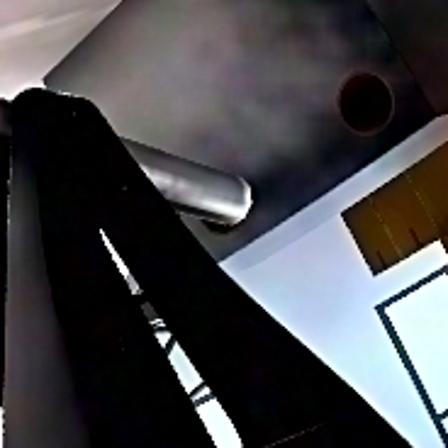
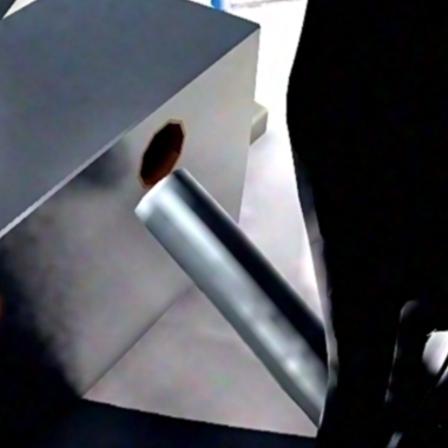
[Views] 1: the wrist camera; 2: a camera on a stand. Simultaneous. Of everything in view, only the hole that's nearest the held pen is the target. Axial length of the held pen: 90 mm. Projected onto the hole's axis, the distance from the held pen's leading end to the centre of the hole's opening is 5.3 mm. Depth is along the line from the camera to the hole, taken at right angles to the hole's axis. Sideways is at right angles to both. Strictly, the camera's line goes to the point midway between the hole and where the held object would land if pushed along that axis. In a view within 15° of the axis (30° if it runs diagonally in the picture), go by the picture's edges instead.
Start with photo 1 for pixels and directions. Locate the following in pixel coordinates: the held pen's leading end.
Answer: [231, 200]

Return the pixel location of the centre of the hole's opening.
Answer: [219, 207]

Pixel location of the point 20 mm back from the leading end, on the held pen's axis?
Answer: [160, 179]

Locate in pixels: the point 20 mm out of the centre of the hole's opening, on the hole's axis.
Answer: [154, 226]

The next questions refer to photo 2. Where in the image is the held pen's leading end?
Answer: [159, 192]

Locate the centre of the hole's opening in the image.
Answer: [162, 154]

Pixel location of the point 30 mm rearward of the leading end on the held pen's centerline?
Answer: [302, 356]

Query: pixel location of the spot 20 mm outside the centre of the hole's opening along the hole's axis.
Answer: [275, 217]

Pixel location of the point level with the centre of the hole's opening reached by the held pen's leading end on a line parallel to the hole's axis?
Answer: [131, 175]

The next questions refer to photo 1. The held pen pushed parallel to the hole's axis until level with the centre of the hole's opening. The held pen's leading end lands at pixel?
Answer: [247, 196]

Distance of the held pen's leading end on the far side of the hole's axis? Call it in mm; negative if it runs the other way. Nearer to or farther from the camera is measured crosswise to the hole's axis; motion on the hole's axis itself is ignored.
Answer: -7.4

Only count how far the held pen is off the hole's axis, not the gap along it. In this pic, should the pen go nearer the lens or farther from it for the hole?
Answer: Farther

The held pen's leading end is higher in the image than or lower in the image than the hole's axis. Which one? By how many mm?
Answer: higher, 0.6 mm

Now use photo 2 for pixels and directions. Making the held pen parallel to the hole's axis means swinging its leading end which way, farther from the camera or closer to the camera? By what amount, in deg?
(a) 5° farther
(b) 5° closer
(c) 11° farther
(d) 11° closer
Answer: c

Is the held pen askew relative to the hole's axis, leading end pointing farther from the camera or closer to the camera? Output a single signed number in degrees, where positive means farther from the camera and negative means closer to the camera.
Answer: -11
